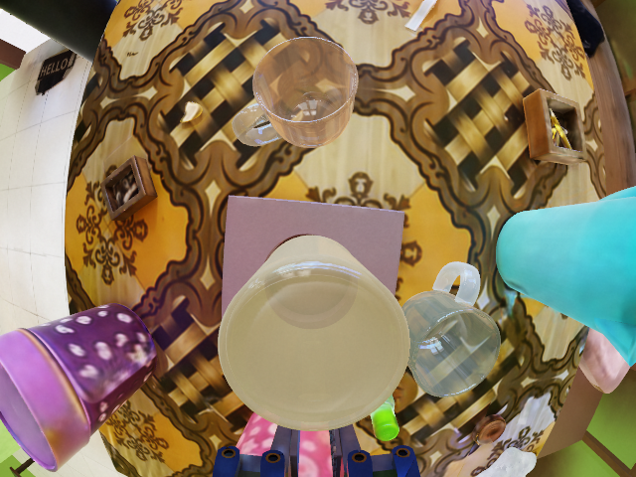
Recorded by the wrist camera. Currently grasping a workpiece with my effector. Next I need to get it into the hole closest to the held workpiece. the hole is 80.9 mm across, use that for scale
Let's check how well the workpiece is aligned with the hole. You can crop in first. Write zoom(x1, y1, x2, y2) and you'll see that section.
zoom(240, 190, 430, 380)
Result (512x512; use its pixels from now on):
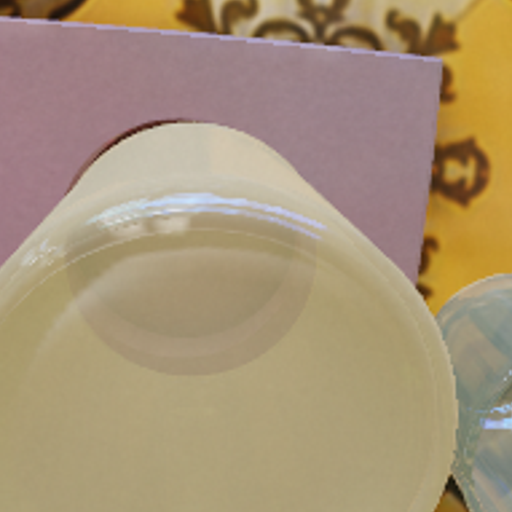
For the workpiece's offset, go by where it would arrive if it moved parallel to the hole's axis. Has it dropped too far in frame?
No
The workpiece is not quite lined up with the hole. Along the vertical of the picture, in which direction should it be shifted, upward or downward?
Downward
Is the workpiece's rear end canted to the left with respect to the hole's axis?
no
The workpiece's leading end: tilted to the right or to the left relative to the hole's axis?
left
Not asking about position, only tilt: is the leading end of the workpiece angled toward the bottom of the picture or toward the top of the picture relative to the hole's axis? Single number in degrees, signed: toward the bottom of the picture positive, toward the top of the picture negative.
+1
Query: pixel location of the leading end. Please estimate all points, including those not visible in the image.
(191,257)
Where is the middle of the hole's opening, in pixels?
(177,242)
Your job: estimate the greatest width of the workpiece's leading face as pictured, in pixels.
268 px
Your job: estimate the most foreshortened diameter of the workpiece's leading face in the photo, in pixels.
259 px
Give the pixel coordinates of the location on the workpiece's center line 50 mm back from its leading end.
(193,302)
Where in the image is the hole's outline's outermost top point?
(177,119)
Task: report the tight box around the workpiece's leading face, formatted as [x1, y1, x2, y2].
[57, 122, 324, 383]
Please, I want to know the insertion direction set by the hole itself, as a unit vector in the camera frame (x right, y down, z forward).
[0.05, -0.05, 1.00]
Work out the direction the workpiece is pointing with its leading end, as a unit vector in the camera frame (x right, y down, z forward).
[-0.03, -0.05, 1.00]
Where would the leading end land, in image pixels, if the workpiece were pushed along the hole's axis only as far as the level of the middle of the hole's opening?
(197,238)
